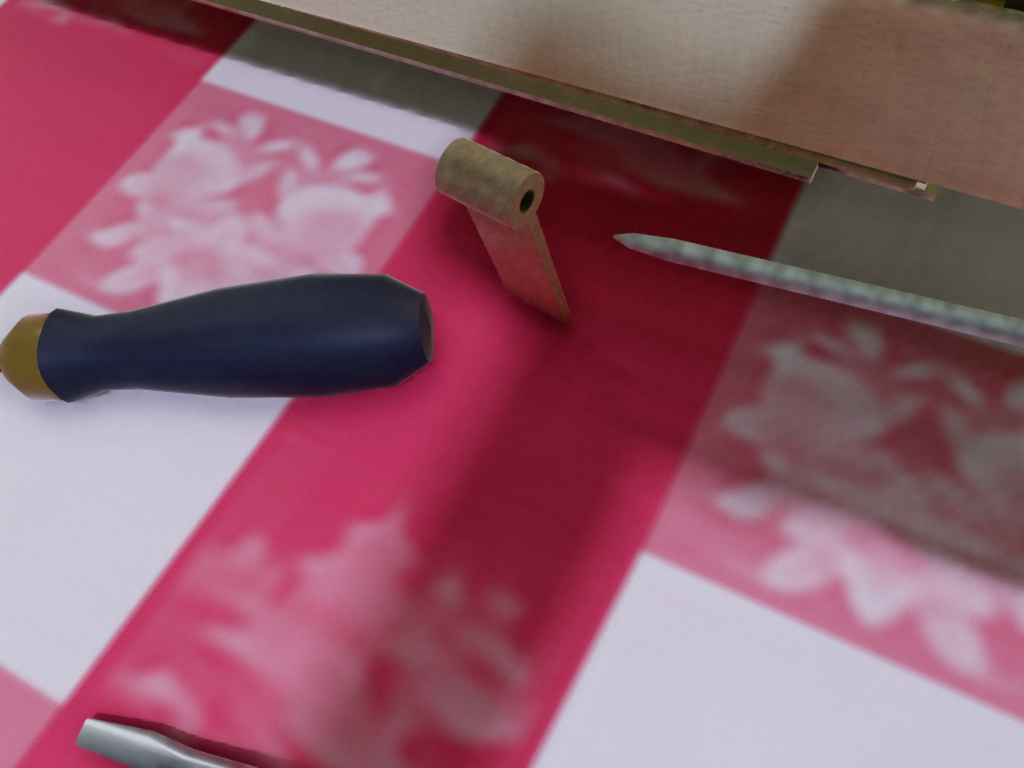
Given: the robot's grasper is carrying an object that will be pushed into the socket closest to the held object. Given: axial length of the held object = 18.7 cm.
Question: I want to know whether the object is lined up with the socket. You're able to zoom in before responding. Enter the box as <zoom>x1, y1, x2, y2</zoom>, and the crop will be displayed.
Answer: <zoom>450, 70, 800, 420</zoom>
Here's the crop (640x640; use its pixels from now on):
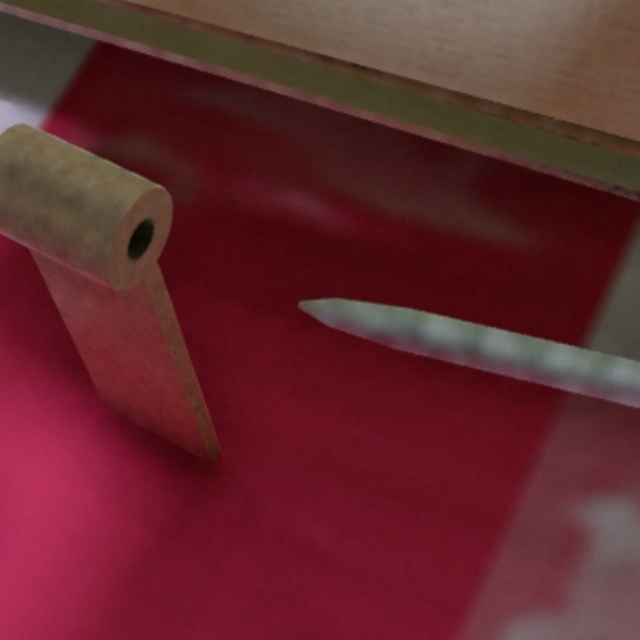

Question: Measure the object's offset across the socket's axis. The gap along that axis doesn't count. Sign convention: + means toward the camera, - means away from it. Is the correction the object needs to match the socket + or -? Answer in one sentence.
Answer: The correction is -.

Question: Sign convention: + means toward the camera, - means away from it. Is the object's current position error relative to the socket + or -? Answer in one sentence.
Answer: The error is +.

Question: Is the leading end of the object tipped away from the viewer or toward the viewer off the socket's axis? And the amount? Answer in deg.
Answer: 1 deg toward

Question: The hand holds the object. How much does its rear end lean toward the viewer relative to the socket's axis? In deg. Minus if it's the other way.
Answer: -1

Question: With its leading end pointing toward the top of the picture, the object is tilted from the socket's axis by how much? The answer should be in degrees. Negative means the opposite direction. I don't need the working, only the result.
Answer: -11

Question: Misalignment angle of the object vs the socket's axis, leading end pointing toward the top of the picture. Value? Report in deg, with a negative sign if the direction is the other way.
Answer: -11
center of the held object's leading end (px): (299, 304)
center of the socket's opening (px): (140, 239)
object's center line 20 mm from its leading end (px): (475, 345)
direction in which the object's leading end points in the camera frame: [-0.88, -0.28, 0.39]
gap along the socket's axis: 21.5 mm
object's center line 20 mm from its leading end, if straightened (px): (460, 381)
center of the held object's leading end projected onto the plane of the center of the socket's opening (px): (141, 228)
